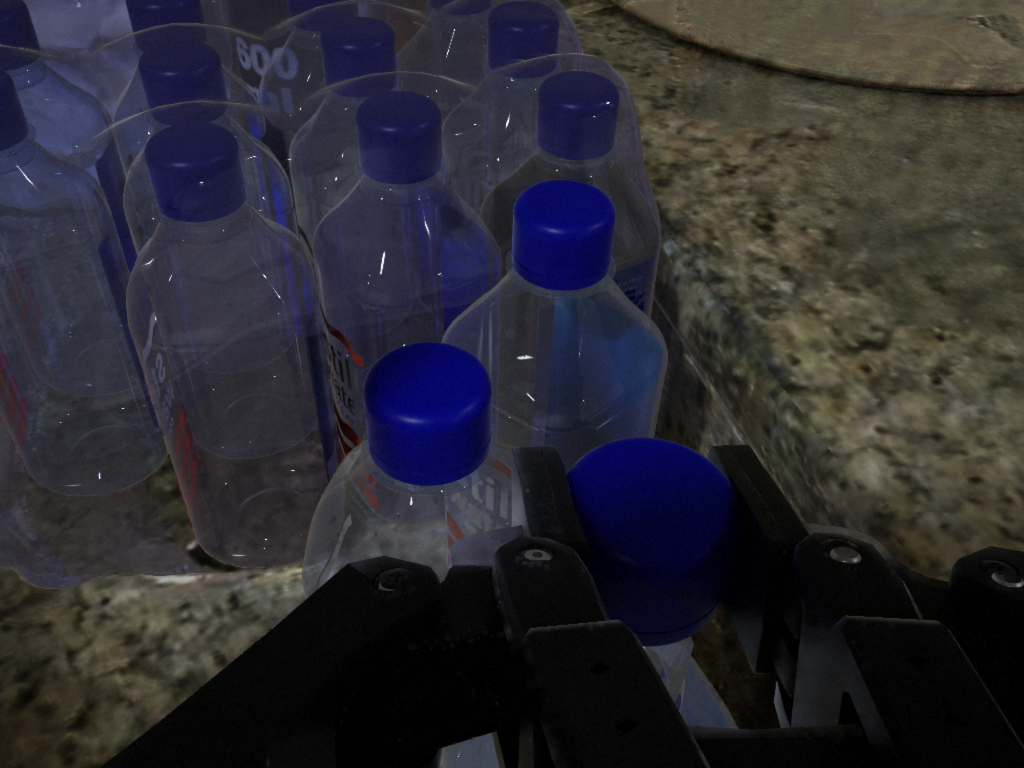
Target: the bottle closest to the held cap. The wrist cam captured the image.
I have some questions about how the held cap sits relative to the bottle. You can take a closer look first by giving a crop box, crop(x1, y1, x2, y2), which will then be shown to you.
crop(490, 408, 850, 768)
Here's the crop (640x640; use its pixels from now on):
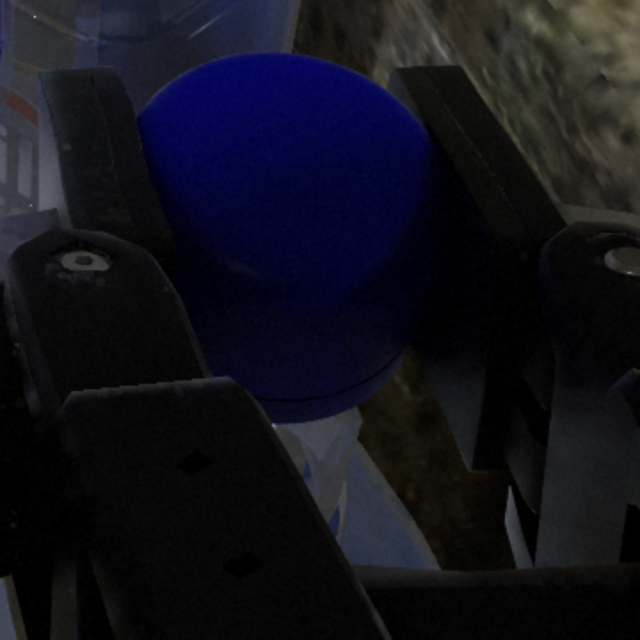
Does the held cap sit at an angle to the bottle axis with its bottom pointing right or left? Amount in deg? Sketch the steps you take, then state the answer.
Bottom at (261, 292)
20 mm back along its center line: (288, 157)
If it were straight, that would be at (287, 156)
The difference has a component of 1.1 px right
At about 11.48 px/mm, that's 1.1 / 11.48 = 0.1 mm
Its rear end leans asin(0.1 / 20) = 0° that way
So: 0 degrees
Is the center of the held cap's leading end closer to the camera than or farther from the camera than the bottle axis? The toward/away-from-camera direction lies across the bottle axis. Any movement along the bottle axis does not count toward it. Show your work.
Bottom at (261, 292), bottle at (241, 397)
Gap along the axis ≈ 13.3 mm
Pushed straight on, it lands at (246, 370)
Its miss has a component of 27.5 px farther from the camera
Scale that way ≈ 8.41 px/mm
Offset = 27.5 / 8.41 = 3.3 mm
So: Farther
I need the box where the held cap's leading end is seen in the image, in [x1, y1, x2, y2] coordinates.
[110, 174, 414, 426]
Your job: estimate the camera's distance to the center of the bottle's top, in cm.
17.7 cm
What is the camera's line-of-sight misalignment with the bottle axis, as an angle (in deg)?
34 degrees
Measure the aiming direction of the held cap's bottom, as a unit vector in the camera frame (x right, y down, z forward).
[-0.03, 0.73, 0.68]
